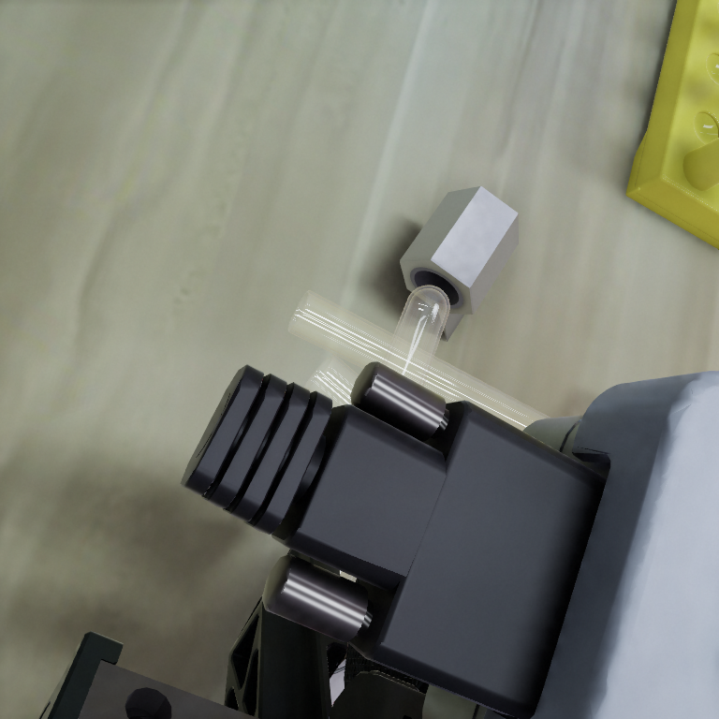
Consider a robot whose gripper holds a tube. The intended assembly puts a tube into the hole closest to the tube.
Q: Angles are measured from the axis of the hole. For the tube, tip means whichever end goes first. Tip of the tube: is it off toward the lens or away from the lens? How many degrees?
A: Away from the lens, 4°
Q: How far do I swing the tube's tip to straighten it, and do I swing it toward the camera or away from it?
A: 4°, toward the camera
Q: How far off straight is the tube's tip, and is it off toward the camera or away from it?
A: 4°, away from the camera
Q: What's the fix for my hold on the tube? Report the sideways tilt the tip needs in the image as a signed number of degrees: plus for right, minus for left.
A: 12°
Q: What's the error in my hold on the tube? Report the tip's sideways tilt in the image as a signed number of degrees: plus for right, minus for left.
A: -12°
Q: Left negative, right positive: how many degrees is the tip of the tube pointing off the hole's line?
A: -12°
